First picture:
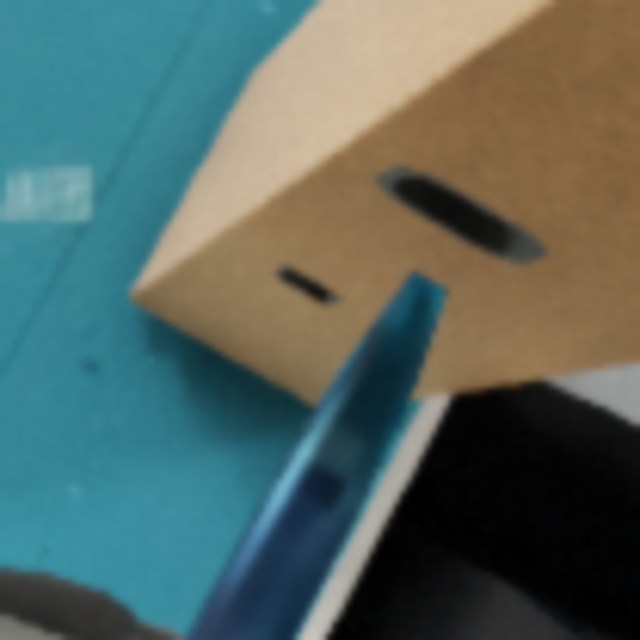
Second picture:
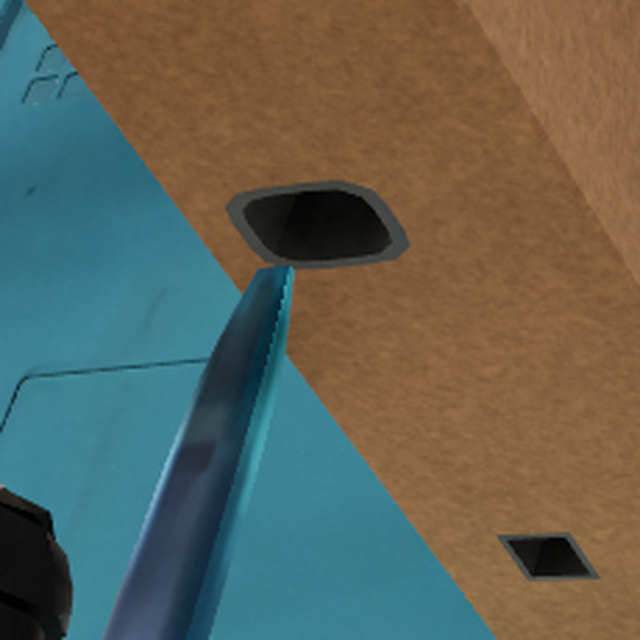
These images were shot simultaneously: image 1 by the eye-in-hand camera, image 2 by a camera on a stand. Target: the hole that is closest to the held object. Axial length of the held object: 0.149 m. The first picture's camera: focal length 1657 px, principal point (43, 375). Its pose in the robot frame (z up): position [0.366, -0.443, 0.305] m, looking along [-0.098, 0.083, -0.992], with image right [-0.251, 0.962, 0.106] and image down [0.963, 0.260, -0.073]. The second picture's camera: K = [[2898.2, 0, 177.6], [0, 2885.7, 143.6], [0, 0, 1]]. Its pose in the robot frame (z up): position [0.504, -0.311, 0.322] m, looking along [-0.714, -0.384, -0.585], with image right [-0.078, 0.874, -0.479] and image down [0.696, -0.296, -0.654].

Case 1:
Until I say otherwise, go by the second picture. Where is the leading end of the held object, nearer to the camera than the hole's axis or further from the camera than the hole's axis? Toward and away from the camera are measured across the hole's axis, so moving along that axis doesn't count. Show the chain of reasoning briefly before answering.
The second picture: leading end at (275, 271), hole at (316, 226)
The first picture: leading end at (430, 280), hole at (460, 216)
Let g be the gap along the axis, d the offset away from the second picture's camera, and s the offset to the right in the second picture
s ≈ -2.0 mm
In the second picture it looks 4.7 mm out along the axis: 0.81 g + 0.59 d = 4.7
In the first picture it looks 0.3 mm across the axis (right is positive): -0.8 d + 0.6 s = 0.3
Solving: g = 7.2 mm, d = -1.9 mm
So: nearer
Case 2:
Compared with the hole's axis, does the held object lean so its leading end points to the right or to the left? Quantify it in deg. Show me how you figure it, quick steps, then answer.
Leading end at (275, 271)
30 mm back along its center line: (177, 571)
If it were straight, that would be at (170, 566)
The difference has a component of 8.0 px to the right
At about 12.77 px/mm, that's 8.0 / 12.77 = 0.6 mm
Its tail end leans asin(0.6 / 30) = 1° that way, so its leading end points to the left
So: left, 1 degree
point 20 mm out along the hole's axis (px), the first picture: (355, 412)
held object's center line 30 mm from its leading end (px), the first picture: (267, 587)
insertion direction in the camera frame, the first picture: [0.48, -0.87, 0.12]
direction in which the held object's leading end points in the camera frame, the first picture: [0.48, -0.87, 0.09]
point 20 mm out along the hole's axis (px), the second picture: (252, 411)
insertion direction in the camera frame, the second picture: [0.29, -0.75, 0.60]
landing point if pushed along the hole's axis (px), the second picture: (298, 205)
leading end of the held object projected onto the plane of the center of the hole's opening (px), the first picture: (468, 208)
